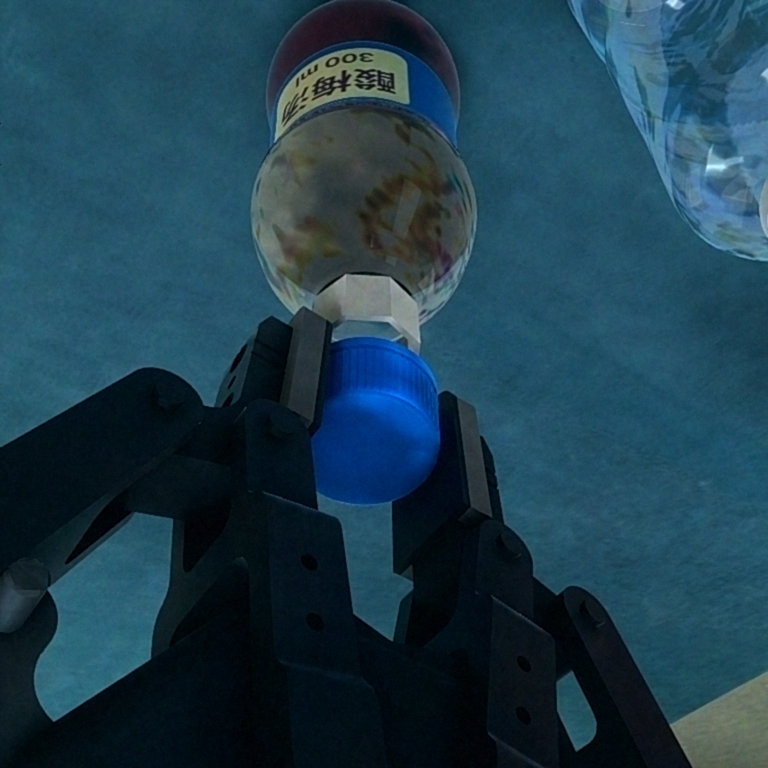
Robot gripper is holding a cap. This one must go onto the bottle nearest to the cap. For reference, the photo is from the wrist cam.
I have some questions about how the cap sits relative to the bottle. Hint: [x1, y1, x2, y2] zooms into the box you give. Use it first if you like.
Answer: [240, 160, 520, 440]
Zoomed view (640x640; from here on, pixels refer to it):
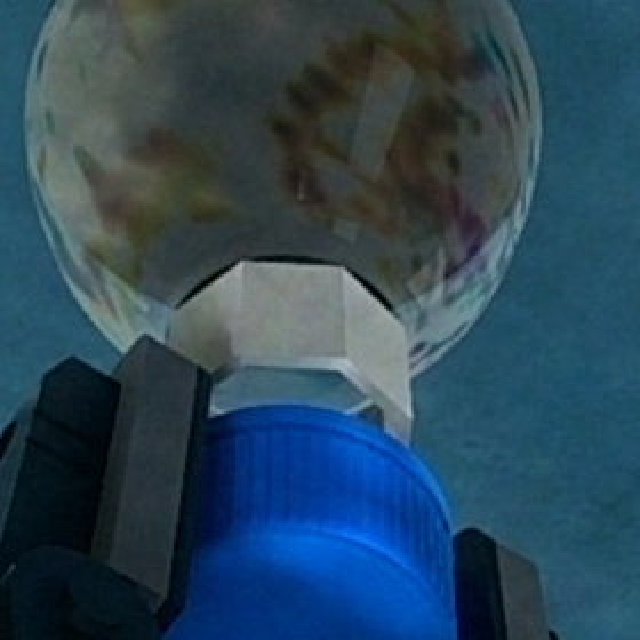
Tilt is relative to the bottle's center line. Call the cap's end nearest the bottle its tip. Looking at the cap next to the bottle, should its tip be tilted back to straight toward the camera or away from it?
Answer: Its tip should be tilted back toward the camera.
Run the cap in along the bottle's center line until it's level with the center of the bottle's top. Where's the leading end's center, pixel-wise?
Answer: (284, 465)
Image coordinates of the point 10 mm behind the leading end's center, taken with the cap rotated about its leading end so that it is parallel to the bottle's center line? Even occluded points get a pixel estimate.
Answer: (285, 620)
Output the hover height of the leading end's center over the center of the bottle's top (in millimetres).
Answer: 11.0
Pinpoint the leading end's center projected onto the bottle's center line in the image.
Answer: (285, 530)
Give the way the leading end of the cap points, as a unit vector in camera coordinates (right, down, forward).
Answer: [-0.01, -0.58, 0.82]
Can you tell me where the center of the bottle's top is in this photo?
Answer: (284, 452)
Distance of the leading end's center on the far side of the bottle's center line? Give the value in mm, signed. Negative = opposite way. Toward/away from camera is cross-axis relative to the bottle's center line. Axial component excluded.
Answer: +1.6
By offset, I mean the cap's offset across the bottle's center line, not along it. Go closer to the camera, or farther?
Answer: Closer.
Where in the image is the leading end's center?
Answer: (285, 543)
